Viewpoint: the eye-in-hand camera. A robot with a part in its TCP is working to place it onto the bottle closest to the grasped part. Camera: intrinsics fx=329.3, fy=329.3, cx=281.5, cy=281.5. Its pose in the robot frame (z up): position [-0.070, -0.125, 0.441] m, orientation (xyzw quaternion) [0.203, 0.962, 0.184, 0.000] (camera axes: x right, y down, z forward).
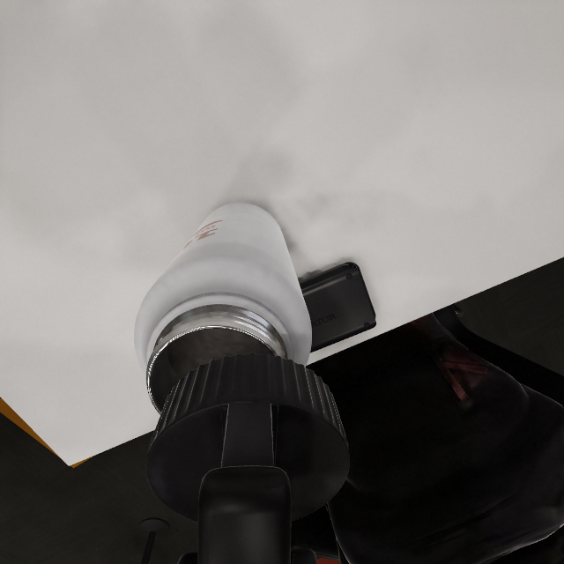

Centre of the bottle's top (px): (217, 386)
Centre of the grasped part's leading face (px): (251, 419)
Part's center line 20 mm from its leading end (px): (250, 467)
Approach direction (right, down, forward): [-0.07, -0.35, 0.93]
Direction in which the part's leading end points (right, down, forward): [-0.06, -0.46, 0.89]
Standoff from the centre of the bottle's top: 0.0097 m
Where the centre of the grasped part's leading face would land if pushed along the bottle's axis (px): (251, 402)
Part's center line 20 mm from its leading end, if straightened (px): (250, 463)
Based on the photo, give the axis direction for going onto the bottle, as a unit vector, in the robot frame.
[0.00, 0.00, -1.00]
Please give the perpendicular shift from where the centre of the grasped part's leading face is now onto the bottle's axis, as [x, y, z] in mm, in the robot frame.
[9.0, -13.6, 0.0]
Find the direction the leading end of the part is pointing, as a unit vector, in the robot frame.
[-0.05, -0.10, -0.99]
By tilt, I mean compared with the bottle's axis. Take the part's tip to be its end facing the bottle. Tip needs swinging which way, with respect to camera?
Away from the camera.
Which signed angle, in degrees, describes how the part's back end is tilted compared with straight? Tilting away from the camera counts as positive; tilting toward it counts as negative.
+6°
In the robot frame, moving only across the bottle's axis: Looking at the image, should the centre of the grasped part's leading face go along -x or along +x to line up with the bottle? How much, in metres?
0.0090 m +x
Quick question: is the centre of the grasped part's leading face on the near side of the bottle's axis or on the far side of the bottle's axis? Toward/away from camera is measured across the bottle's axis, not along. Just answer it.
Far side
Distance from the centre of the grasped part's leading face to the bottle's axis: 0.0164 m
